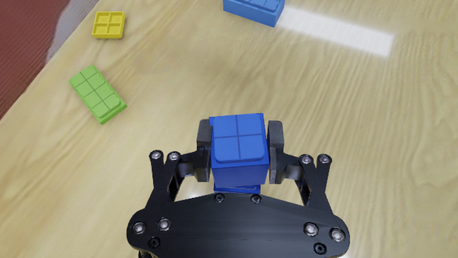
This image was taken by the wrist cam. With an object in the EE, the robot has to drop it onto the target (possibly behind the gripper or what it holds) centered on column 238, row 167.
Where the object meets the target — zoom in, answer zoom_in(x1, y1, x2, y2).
zoom_in(180, 120, 280, 220)
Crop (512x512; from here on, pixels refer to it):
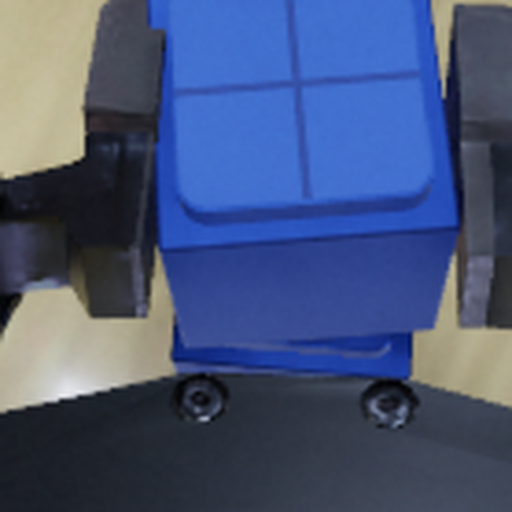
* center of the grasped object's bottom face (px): (299, 221)
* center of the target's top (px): (298, 244)
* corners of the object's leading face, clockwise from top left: (171, 118), (407, 100), (436, 330), (183, 349)
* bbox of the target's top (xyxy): [185, 139, 407, 354]
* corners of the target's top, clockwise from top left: (205, 139), (407, 153), (396, 354), (185, 337)
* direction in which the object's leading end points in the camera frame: [0.03, 0.43, 0.90]
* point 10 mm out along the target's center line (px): (298, 223)

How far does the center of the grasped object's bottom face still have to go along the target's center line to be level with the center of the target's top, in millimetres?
Can't tell exactly when looking along the axis: roughly 0 to 7 mm. A side view would settle it.
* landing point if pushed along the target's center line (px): (299, 227)
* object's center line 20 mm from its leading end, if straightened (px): (298, 176)

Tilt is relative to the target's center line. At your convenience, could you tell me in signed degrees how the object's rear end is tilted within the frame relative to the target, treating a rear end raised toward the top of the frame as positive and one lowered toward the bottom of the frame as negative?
+4.1°

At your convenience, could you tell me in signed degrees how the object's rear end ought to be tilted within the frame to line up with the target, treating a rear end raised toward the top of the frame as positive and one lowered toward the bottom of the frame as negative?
-4.1°

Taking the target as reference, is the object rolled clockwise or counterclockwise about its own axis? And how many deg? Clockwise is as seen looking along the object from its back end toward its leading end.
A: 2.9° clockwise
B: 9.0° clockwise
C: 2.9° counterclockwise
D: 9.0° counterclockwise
D

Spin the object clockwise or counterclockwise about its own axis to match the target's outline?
clockwise

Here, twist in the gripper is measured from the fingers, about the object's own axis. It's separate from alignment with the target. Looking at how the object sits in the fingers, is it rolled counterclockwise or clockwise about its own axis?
counterclockwise

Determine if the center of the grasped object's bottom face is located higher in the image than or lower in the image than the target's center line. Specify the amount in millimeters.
2.3 mm higher
